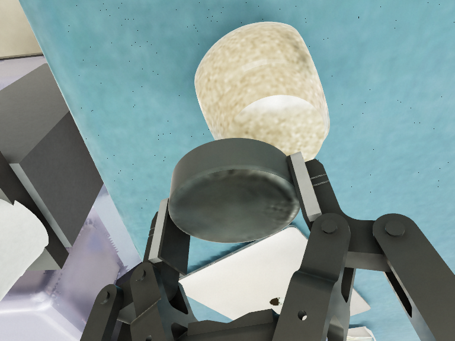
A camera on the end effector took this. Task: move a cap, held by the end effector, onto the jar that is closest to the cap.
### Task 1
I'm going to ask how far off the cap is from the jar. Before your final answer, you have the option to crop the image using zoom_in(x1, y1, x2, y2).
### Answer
zoom_in(90, 0, 360, 270)
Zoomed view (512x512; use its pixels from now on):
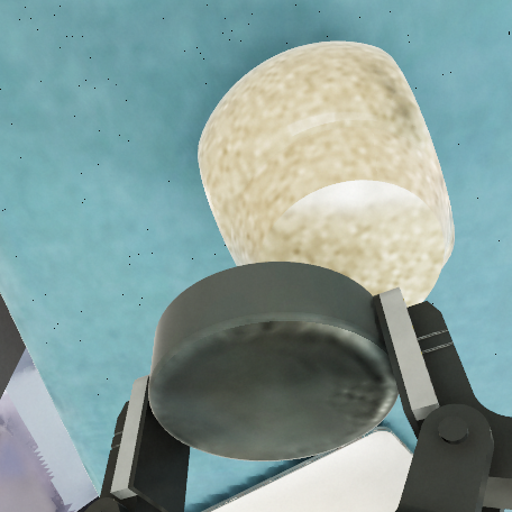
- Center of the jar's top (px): (350, 268)
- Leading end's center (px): (271, 348)
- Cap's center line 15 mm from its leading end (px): (274, 391)
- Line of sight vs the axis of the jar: 35°
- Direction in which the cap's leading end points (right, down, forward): [-0.05, -0.74, 0.67]
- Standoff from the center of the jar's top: 15.9 mm
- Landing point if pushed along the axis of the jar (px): (268, 313)
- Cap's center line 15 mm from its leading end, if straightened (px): (274, 386)
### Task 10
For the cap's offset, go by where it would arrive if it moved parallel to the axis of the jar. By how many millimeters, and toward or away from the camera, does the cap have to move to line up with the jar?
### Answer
10.6 mm toward the camera.
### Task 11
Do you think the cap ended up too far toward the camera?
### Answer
No
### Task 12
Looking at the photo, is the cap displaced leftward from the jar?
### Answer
Yes
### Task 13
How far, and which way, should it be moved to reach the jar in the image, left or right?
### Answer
26.6 mm right
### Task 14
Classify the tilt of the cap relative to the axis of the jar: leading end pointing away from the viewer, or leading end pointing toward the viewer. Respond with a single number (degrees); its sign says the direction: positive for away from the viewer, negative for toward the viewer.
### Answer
-9
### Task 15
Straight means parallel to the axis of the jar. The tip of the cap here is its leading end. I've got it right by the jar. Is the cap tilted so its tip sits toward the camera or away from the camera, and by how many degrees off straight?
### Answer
Tip toward the camera, 9°
